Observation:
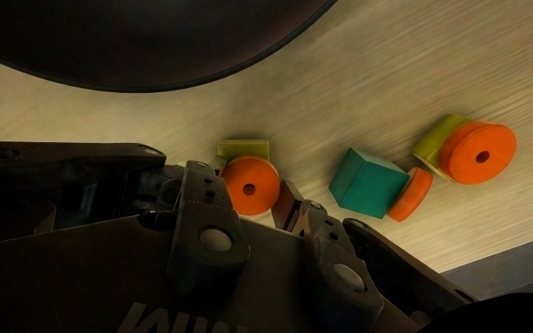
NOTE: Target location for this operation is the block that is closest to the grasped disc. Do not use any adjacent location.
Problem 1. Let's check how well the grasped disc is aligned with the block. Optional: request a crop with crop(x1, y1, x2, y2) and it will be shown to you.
crop(180, 110, 290, 220)
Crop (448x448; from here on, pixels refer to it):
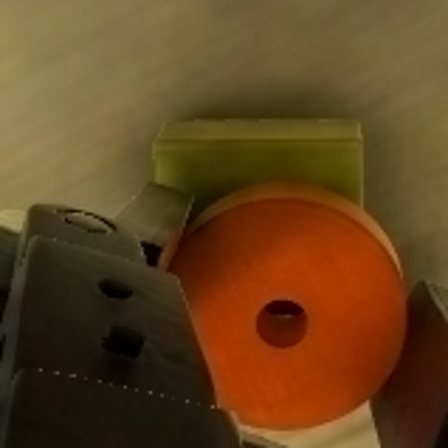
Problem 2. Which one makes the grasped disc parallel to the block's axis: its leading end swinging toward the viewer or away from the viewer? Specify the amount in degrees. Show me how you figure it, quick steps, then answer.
If it were straight, the grasped disc would be seen about 28° from end-on
It's seen about 23° from end-on
Its back end leans 28 - 23 = 5° toward the viewer, so its leading end points away from the viewer
Final answer: Toward, 5°
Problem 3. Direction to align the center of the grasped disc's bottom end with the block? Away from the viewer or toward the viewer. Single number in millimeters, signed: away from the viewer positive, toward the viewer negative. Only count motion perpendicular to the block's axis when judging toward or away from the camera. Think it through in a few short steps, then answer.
Leading end at (285,294), block at (261,234)
Gap along the axis ≈ 3.8 mm
Pushed straight on, it lands at (286,283)
Its miss has a component of 46.4 px away from the viewer
Scale that way ≈ 5.75 px/mm
Offset = 46.4 / 5.75 = 8.1 mm
Final answer: -8.1
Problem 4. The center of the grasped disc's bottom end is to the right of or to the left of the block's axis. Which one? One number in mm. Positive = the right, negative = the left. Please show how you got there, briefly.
Leading end at (285,294), block at (261,234)
Gap along the axis ≈ 3.8 mm
Pushed straight on, it lands at (286,283)
Its miss has a component of 30.0 px to the right
Scale that way ≈ 6.37 px/mm
Offset = 30.0 / 6.37 = 4.7 mm
Final answer: 4.7
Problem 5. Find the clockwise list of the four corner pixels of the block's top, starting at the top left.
(149,141), (363,138), (363,318), (167,321)
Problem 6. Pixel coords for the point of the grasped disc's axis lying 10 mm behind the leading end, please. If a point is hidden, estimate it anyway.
(282,321)
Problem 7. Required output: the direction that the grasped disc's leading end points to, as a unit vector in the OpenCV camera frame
[-0.03, -0.33, 0.94]
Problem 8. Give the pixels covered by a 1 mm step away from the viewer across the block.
5.9
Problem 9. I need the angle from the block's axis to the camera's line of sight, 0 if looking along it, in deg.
24°
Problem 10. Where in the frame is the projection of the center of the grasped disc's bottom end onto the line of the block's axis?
(259,244)
